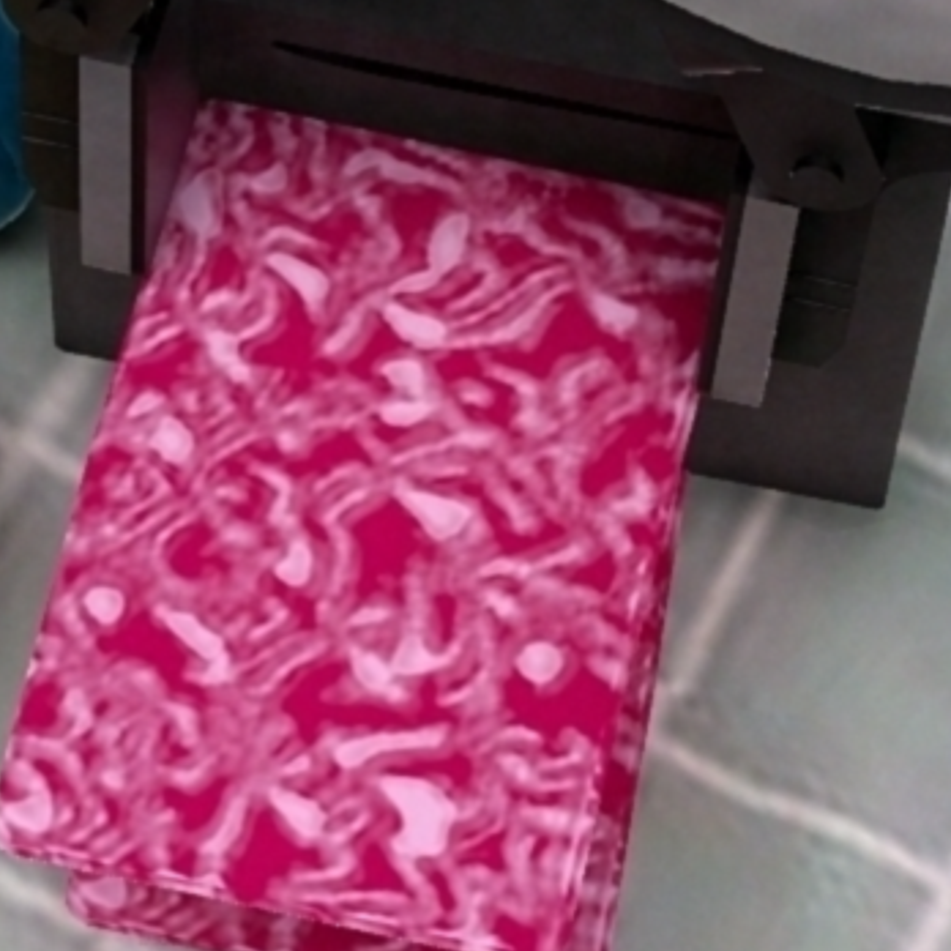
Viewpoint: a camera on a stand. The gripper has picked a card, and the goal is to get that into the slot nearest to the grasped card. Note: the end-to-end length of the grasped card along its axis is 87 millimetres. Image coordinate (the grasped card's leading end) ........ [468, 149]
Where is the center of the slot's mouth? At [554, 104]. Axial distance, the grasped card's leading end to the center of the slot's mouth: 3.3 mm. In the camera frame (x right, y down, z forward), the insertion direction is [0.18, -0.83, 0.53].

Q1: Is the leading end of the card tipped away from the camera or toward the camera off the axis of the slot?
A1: Toward

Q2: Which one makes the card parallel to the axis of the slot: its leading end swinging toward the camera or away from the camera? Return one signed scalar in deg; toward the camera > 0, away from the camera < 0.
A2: -2

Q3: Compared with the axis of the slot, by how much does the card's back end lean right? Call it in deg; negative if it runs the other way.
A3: -1

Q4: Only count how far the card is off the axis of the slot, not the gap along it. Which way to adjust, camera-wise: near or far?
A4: Near.

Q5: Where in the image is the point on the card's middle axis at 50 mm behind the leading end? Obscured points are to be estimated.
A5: [356, 571]

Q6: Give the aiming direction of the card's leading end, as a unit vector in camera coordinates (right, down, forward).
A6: [0.20, -0.84, 0.50]

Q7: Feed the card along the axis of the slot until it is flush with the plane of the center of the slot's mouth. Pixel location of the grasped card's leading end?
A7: [475, 123]

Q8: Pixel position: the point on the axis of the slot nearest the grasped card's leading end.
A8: [548, 130]

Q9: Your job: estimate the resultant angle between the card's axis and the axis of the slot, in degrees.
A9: 2°
